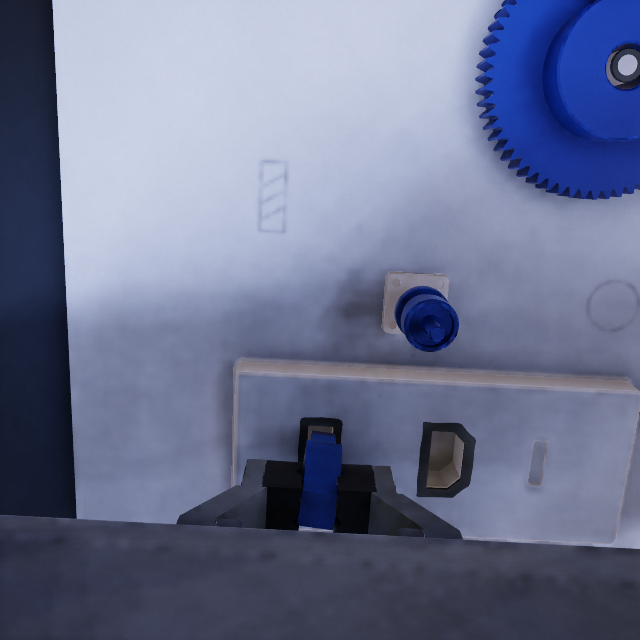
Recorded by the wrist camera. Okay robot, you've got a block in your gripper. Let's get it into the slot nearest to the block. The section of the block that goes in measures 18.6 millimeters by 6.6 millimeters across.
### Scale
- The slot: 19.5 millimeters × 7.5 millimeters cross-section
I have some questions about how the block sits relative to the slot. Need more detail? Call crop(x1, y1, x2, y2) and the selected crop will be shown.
crop(240, 390, 410, 560)
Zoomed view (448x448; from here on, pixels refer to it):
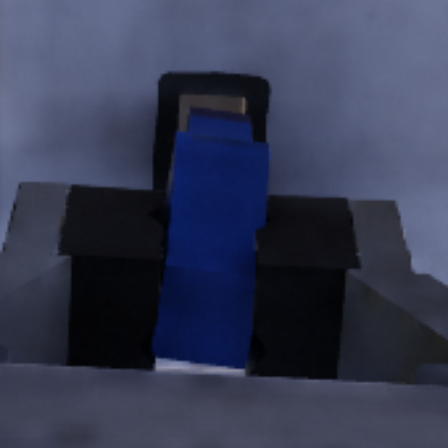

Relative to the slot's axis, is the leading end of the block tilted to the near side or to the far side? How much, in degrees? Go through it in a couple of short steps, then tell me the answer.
If it were straight, the block would be seen about 27° from end-on
It's seen about 27° from end-on
Its rear end leans 27 - 27 = 0°
Final answer: 0°

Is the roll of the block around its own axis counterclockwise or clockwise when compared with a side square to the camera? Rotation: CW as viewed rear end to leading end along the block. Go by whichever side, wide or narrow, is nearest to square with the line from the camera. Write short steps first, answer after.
Across its leading end, its midline runs from (177, 183) to (237, 192)
Square to the camera, that would run from (176, 187) to (237, 187)
So it's rolled about 9° clockwise
Final answer: clockwise

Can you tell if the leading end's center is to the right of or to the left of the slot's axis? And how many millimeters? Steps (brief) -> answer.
Leading end at (207, 187), slot at (208, 176)
Gap along the axis ≈ 4.3 mm
Pushed straight in, it lands at (207, 170)
Its miss has a component of 1.5 px left
Scale that way ≈ 9.01 px/mm
Offset = 1.5 / 9.01 = 0.2 mm
Final answer: 0.2 mm left

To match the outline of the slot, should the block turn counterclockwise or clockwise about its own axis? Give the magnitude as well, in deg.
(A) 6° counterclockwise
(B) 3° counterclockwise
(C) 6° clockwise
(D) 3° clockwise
A

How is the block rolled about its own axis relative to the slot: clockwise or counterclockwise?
clockwise

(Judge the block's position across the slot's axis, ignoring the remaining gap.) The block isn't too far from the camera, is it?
No, it isn't.

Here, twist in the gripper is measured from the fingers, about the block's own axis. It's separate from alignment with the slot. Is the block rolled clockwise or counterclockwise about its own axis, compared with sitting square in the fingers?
clockwise
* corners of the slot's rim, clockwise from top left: (178, 92), (247, 96), (237, 256), (171, 253)
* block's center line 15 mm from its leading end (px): (206, 259)
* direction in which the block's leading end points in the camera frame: [0.00, -0.25, 0.97]
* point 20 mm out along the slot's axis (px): (208, 267)
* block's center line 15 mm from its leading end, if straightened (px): (206, 257)
